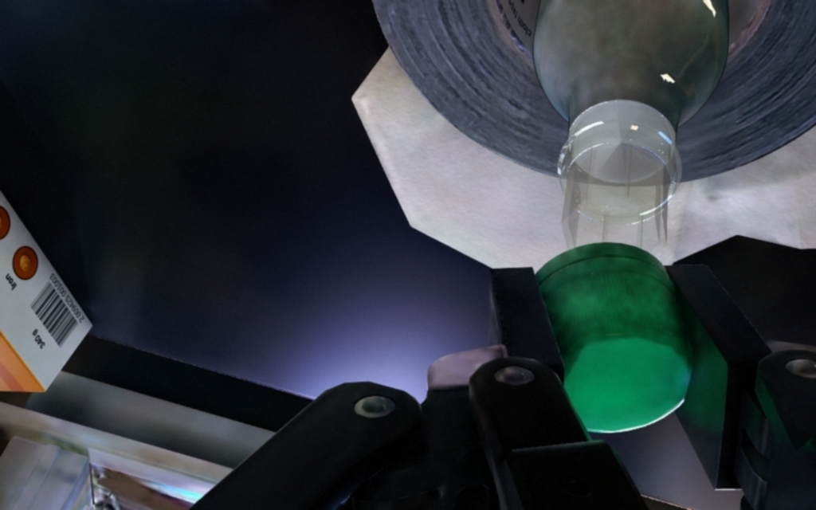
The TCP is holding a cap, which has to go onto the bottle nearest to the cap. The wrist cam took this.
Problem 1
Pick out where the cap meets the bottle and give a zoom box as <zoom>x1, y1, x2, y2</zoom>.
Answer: <zoom>376, 40, 816, 480</zoom>
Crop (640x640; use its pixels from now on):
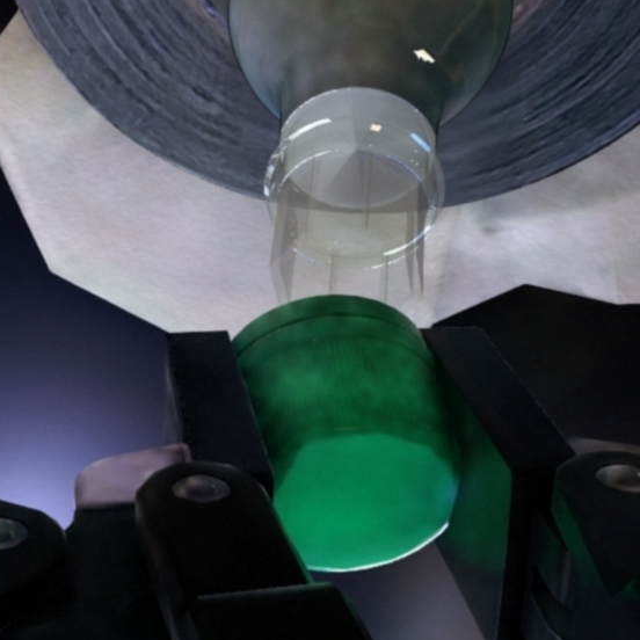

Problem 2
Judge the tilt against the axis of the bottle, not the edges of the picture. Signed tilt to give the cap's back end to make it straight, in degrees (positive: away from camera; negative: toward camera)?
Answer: +2°

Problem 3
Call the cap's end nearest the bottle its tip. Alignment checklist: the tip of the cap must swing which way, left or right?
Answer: right

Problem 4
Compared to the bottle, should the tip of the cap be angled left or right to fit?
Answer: Right.

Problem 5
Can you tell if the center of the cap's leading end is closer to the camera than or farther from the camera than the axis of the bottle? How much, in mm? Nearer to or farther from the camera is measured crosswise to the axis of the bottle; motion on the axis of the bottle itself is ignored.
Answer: 8 mm closer

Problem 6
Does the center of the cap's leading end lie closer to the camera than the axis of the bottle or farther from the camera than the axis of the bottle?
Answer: closer

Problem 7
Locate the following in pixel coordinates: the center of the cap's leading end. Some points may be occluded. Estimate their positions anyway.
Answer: (321, 372)

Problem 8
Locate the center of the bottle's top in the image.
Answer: (345, 283)

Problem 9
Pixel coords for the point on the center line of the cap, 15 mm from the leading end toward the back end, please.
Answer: (342, 465)

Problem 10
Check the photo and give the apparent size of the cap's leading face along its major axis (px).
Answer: 213

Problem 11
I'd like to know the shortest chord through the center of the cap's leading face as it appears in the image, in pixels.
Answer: 147

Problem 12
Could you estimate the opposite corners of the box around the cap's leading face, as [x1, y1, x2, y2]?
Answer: [216, 293, 427, 443]

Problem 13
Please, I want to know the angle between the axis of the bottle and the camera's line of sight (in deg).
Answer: 43

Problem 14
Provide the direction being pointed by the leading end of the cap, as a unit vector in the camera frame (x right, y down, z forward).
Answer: [-0.01, -0.67, 0.74]

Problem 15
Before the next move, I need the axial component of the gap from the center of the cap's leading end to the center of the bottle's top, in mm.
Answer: 25

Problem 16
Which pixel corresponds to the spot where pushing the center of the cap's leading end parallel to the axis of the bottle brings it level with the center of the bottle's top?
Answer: (334, 237)

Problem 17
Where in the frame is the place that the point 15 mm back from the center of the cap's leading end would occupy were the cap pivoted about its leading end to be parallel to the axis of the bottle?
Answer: (312, 468)
